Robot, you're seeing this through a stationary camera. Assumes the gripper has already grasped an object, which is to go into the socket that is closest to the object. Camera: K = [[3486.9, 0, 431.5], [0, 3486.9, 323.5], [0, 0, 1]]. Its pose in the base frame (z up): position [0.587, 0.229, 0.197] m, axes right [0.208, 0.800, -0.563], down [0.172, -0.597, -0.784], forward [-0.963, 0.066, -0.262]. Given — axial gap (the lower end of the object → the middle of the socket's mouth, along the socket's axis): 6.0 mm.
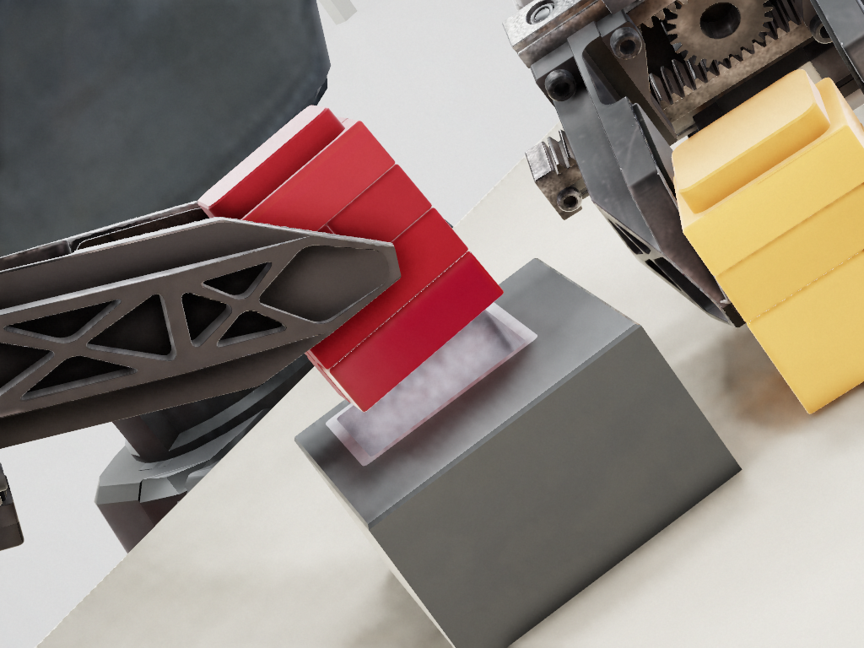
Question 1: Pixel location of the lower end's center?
(420, 345)
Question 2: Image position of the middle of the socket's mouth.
(429, 380)
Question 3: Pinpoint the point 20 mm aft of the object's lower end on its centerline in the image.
(347, 257)
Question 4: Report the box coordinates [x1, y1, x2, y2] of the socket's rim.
[335, 308, 527, 457]
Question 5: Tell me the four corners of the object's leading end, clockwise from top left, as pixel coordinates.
(339, 395), (473, 280), (505, 292), (364, 413)
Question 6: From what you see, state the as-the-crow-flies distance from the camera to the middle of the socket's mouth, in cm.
60.7 cm
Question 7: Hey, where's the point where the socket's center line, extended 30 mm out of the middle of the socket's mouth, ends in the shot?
(330, 244)
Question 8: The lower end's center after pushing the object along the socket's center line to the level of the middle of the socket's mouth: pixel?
(440, 372)
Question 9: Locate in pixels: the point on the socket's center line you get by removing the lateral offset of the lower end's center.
(409, 353)
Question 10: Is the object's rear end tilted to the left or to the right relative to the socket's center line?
left
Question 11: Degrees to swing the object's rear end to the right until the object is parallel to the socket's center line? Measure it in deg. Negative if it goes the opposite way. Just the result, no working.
4
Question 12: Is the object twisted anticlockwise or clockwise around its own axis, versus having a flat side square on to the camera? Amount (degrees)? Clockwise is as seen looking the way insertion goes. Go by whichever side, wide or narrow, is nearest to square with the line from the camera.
4° anticlockwise
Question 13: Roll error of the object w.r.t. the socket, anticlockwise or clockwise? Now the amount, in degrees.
1° anticlockwise
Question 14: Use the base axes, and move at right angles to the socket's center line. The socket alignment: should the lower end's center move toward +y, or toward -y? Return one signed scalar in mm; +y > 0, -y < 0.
-2.4
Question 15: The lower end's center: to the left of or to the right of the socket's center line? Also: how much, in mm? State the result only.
2.4 mm right
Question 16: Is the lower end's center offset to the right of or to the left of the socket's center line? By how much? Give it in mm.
2.4 mm right
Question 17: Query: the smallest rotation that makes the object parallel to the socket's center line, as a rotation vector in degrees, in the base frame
[-4, 6, 0]
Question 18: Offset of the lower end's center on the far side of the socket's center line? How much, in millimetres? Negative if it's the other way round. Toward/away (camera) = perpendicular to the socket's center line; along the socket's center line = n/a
0.2
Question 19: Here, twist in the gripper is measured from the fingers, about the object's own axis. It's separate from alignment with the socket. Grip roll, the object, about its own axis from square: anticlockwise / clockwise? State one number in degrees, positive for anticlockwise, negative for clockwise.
1
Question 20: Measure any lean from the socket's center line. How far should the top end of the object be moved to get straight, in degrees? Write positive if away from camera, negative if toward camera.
-6°
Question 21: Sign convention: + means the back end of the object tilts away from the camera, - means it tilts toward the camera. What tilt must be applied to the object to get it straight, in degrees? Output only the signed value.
-6
